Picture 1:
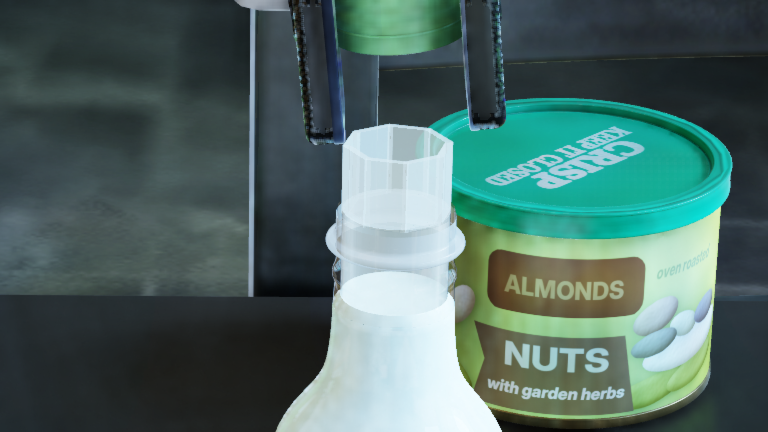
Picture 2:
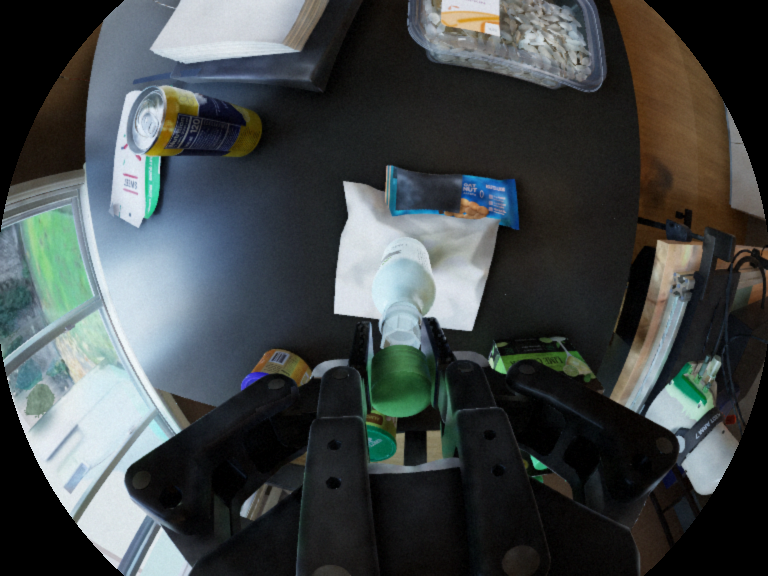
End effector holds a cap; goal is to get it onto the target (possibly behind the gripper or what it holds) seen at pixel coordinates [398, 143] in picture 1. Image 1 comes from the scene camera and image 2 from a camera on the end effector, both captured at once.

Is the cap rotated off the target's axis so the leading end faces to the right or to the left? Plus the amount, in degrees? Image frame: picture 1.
Right, 6°

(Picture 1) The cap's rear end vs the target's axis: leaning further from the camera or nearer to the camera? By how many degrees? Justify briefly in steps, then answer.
If it were straight, the cap would be seen about 71° from end-on
It's seen about 70° from end-on
Its rear end leans 71 - 70 = 1° nearer to the camera, so its leading end points further from the camera
Answer: Nearer, 1°

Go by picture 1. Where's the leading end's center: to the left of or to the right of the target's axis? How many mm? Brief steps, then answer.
Leading end at [398, 30], target at [398, 143]
Gap along the axis ≈ 23.8 mm
Pushed straight on, it lands at [395, 151]
Its miss has a component of 2.4 px to the left
Scale that way ≈ 5.36 px/mm
Offset = 2.4 / 5.36 = 0.4 mm
Answer: Left, 0.4 mm

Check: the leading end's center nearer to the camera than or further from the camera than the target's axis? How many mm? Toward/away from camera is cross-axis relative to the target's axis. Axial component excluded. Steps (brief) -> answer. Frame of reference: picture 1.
Picture 1: leading end at [398, 30], target at [398, 143]
Picture 2: leading end at [399, 369], target at [400, 345]
Let g be the gap along the axis, d the offset away from picture 1's camera, and s the offset to the right in picture 1
s ≈ -0.5 mm
In picture 1 it looks 20.7 mm out along the axis: 0.93 g + 0.36 d = 20.7
In picture 2 it looks 10.4 mm out along the axis: 0.57 g + 0.82 d + 0.04 s = 10.4
Solving: g = 23.7 mm, d = -3.8 mm
Answer: Nearer, 3.8 mm
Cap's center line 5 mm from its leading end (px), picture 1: [396, 4]
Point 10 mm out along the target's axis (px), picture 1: [399, 93]
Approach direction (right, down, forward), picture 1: [-0.02, 0.92, 0.39]
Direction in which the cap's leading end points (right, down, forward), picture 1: [0.07, 0.91, 0.40]
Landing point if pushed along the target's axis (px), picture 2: [401, 338]

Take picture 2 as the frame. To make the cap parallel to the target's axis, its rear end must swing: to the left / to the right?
Left

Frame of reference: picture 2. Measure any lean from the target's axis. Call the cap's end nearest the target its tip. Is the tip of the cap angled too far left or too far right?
Too far left
